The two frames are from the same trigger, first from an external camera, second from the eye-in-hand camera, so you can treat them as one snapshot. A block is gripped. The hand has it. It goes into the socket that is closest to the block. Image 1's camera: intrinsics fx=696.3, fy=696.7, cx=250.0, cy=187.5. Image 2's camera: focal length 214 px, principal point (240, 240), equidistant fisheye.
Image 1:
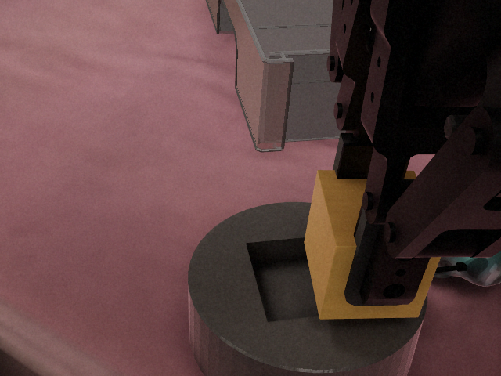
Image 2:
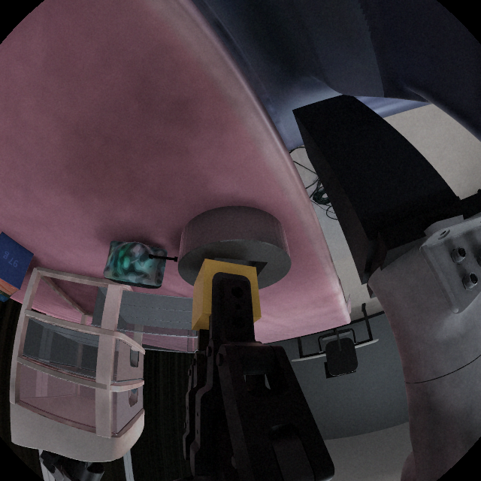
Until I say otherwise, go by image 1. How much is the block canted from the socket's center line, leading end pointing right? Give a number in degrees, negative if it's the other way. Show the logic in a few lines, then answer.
Leading end at (358, 278)
10 mm back along its center line: (363, 257)
If it were straight, that would be at (362, 256)
The difference has a component of 1.5 px right
At about 3.1 px/mm, that's 1.5 / 3.1 = 0.5 mm
Its rear end leans asin(0.5 / 10) = 3° that way, so its leading end points left
=> -3

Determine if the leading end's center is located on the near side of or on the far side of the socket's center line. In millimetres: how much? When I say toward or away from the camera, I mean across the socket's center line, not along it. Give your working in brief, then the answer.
Image 1: leading end at (358, 278), socket at (307, 274)
Image 2: leading end at (222, 276), socket at (235, 273)
Let g be the gap along the axis, d the offset away from image 1's camera, and s the offset to the right in image 1
s ≈ 17.6 mm
In image 1 it looks 1.2 mm out along the axis: 0.72 g + 0.69 d - 0.03 s = 1.2
In image 2 it looks -8.1 mm across the axis (right is positive): -0.62 d - 0.78 s = -8.1
Solving: g = 11.1 mm, d = -9.1 mm
=> 9.1 mm to the near side

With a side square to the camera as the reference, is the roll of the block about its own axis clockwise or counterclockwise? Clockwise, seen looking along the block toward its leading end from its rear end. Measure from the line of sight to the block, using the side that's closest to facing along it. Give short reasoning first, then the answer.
Across its leading end, its midline runs from (311, 278) to (404, 277)
Square to the camera, that would run from (311, 264) to (406, 291)
So it's rolled about 23° counterclockwise
=> counterclockwise

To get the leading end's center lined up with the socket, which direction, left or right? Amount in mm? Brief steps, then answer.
Leading end at (358, 278), socket at (307, 274)
Gap along the axis ≈ 11.2 mm
Pushed straight in, it lands at (354, 301)
Its miss has a component of 50.2 px right
Scale that way ≈ 2.86 px/mm
Offset = 50.2 / 2.86 = 17.6 mm
=> 17.6 mm left

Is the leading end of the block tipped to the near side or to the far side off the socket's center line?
far side

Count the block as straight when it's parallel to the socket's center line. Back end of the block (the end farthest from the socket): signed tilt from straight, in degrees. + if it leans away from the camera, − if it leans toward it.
-3°

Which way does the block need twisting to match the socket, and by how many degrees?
Counterclockwise, 6°

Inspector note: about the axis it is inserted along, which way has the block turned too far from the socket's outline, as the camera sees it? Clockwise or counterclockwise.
clockwise
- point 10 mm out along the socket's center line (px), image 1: (310, 254)
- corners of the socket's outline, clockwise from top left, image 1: (245, 243), (341, 233), (375, 309), (267, 322)
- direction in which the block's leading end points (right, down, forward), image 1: [-0.08, 0.75, 0.65]
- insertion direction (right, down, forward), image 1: [-0.04, 0.80, 0.60]
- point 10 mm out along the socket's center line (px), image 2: (235, 285)
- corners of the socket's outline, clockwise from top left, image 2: (214, 257), (268, 262), (250, 284), (206, 282)
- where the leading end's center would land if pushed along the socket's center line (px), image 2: (222, 261)

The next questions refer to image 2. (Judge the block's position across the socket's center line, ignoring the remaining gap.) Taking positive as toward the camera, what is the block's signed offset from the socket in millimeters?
+17.8 mm

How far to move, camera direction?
17.8 mm away from the camera.
